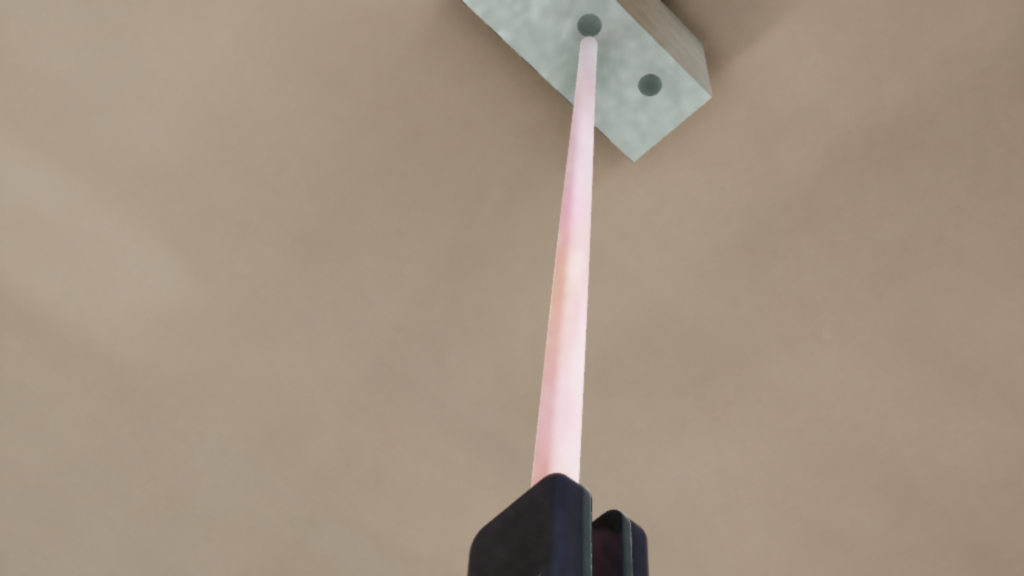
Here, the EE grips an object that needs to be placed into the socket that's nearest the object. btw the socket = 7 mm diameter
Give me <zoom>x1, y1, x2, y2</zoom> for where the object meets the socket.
<zoom>530, 0, 630, 100</zoom>
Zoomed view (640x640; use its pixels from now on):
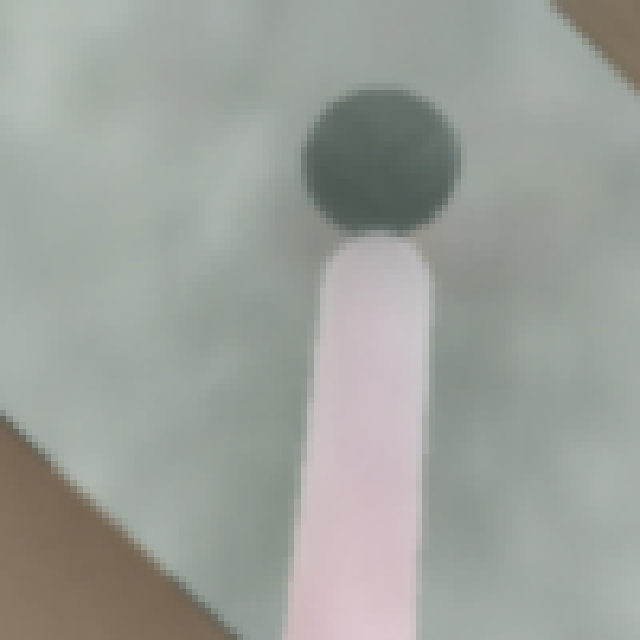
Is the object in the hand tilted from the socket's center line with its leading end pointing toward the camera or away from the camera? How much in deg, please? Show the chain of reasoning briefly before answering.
If it were straight, the object would be seen about 22° from end-on
It's seen about 24° from end-on
Its tail end leans 24 - 22 = 2° away from the camera, so its leading end points toward the camera
Answer: toward, 2°
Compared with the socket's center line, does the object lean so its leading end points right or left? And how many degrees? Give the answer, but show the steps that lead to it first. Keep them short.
Leading end at (378, 268)
20 mm back along its center line: (363, 461)
If it were straight, that would be at (375, 450)
The difference has a component of 11.4 px left
At about 23.62 px/mm, that's 11.4 / 23.62 = 0.5 mm
Its tail end leans asin(0.5 / 20) = 1° that way, so its leading end points right
Answer: right, 1°
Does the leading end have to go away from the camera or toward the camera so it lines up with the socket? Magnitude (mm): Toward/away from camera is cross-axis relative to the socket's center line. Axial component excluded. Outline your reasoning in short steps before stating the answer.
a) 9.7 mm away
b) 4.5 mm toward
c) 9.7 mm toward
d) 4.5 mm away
Leading end at (378, 268), socket at (381, 163)
Gap along the axis ≈ 1.1 mm
Pushed straight in, it lands at (378, 259)
Its miss has a component of 95.9 px away from the camera
Scale that way ≈ 21.36 px/mm
Offset = 95.9 / 21.36 = 4.5 mm
Answer: b
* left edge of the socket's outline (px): (301, 163)
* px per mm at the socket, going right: 22.6
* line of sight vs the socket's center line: 21°
